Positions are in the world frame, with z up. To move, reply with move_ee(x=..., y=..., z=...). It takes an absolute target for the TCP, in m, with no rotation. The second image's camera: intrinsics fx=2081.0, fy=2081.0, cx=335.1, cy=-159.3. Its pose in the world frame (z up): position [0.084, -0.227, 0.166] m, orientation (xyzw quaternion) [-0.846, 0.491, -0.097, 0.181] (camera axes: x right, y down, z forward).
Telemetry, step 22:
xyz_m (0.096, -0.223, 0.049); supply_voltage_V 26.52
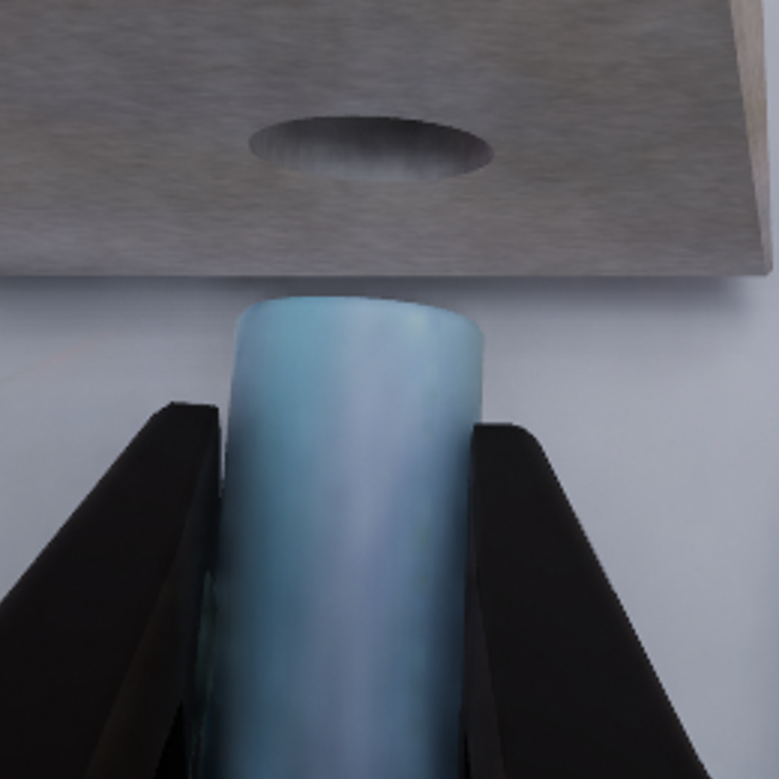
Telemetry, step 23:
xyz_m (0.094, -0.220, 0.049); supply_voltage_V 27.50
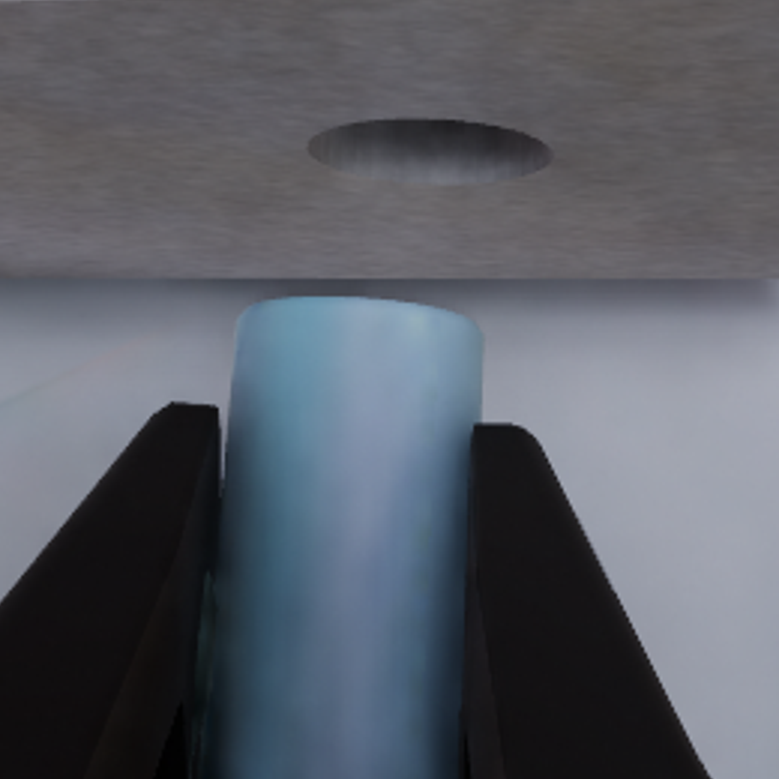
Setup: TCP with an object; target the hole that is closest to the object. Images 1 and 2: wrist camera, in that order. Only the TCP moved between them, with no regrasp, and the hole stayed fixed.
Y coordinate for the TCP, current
-0.220

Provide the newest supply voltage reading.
27.50 V
